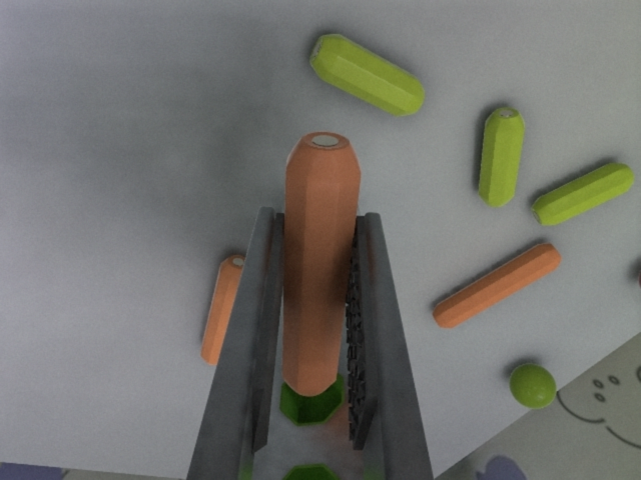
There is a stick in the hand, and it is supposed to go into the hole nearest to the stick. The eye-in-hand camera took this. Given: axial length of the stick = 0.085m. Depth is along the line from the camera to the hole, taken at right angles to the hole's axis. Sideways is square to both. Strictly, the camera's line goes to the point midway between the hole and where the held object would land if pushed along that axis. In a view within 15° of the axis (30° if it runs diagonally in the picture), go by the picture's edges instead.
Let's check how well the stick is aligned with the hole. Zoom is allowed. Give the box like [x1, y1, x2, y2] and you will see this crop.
[140, 190, 400, 450]
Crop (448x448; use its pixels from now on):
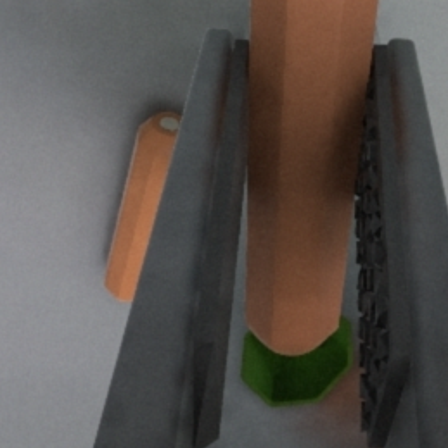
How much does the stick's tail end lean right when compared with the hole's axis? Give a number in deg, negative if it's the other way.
+19
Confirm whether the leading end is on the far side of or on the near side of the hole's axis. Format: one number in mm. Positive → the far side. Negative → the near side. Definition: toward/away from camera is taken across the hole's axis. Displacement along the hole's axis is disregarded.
+1
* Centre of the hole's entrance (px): [296, 350]
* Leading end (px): [290, 331]
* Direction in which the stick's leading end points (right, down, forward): [-0.06, 0.82, 0.57]
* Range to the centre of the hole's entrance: 16.0 cm
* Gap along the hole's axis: 4 mm
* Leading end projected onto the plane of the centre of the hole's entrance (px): [296, 342]
